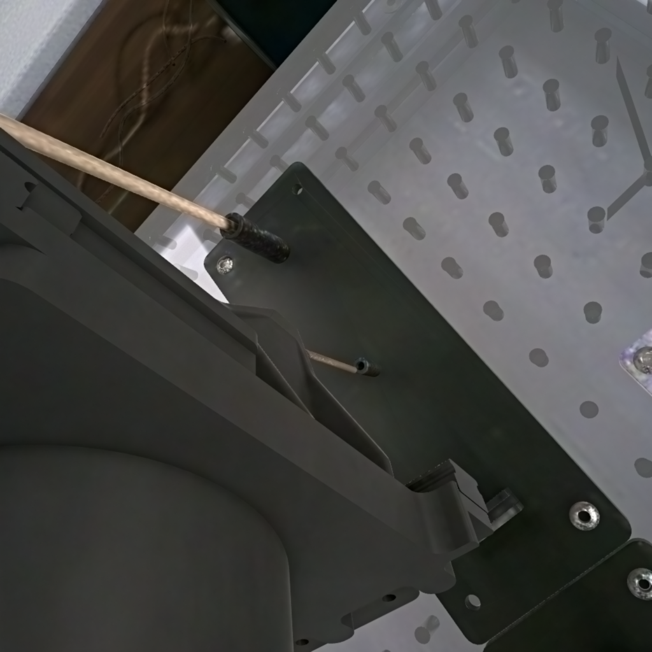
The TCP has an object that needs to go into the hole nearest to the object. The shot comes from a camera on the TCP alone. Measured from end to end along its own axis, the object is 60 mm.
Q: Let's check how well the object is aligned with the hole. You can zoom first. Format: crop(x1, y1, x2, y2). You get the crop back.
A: crop(300, 310, 400, 410)
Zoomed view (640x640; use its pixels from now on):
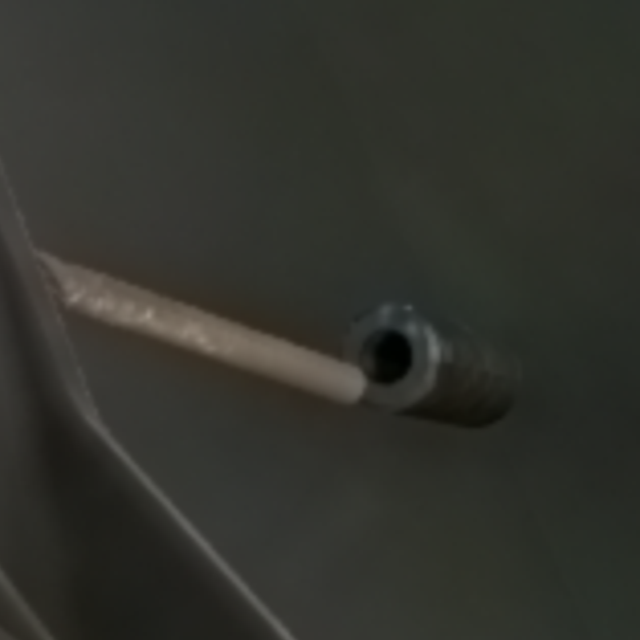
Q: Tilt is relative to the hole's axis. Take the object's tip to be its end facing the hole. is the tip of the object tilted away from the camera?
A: no
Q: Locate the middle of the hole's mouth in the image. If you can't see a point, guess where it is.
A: (386, 357)
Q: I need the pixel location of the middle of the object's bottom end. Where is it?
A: (349, 385)
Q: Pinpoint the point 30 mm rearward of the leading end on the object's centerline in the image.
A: (67, 285)
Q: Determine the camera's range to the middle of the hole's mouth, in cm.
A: 21.5 cm
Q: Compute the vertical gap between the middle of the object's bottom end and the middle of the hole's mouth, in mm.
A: 5.4 mm
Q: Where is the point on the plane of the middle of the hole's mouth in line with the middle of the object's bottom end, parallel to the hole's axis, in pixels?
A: (385, 393)
